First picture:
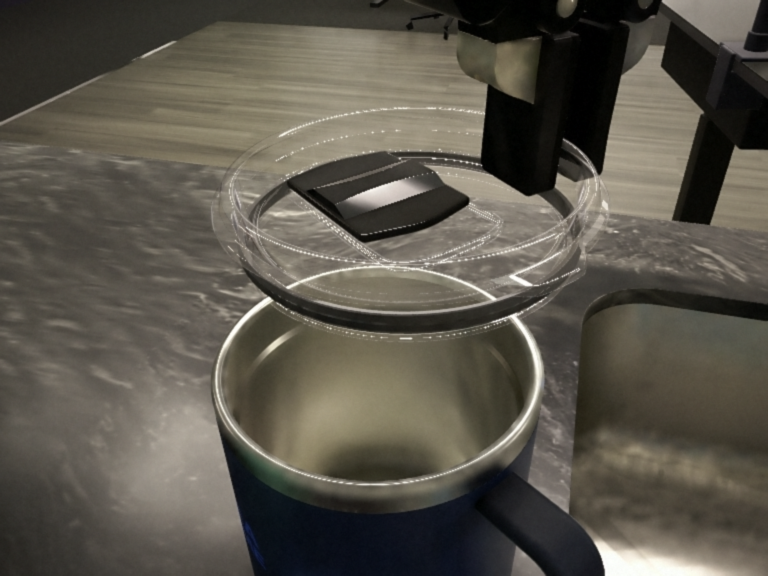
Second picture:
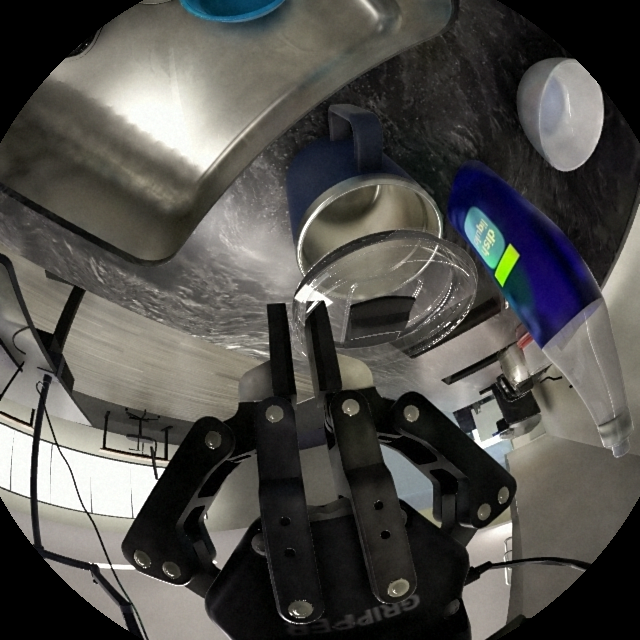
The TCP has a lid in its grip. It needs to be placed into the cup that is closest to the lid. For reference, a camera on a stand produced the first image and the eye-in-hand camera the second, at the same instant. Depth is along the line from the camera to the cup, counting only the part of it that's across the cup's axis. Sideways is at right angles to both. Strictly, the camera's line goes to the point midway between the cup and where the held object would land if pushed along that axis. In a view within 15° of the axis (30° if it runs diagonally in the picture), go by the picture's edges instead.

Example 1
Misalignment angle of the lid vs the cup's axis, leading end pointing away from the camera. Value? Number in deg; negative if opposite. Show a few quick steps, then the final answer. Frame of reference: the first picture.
If it were straight, the lid would be seen about 59° from end-on
It's seen about 60° from end-on
Its tail end leans 60 - 59 = 1° away from the camera, so its leading end points towards the camera
So: -1

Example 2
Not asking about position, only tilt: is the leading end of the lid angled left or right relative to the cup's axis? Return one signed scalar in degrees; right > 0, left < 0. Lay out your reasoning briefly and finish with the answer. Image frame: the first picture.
Leading end at [408, 239]
10 mm back along its center line: [407, 202]
If it were straight, that would be at [408, 203]
The difference has a component of 0.8 px left
At about 4.21 px/mm, that's 0.8 / 4.21 = 0.2 mm
Its tail end leans asin(0.2 / 10) = 1° that way, so its leading end points right
So: 1

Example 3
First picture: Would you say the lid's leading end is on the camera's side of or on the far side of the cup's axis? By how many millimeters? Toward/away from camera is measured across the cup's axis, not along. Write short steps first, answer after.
The first picture: leading end at [408, 239], cup at [377, 353]
The second picture: leading end at [378, 295], cup at [374, 251]
Let g be the gap along the axis, d the offset away from the first picture's camera, and s the offset to the right in the first picture
s ≈ 8.4 mm
In the first picture it looks 27.7 mm out along the axis: 0.75 g + 0.66 d - 0.02 s = 27.7
In the second picture it looks -7.4 mm across the axis (right is positive): -0.88 d - 0.47 s = -7.4
Solving: g = 33.7 mm, d = 3.9 mm
So: Far side, 3.9 mm
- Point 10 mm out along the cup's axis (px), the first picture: [376, 324]
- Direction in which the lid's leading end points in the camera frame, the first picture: [0.04, 0.82, 0.57]
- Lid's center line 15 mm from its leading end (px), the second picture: [387, 321]
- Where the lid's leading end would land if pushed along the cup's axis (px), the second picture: [359, 250]
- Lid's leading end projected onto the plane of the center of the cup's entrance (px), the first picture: [407, 343]
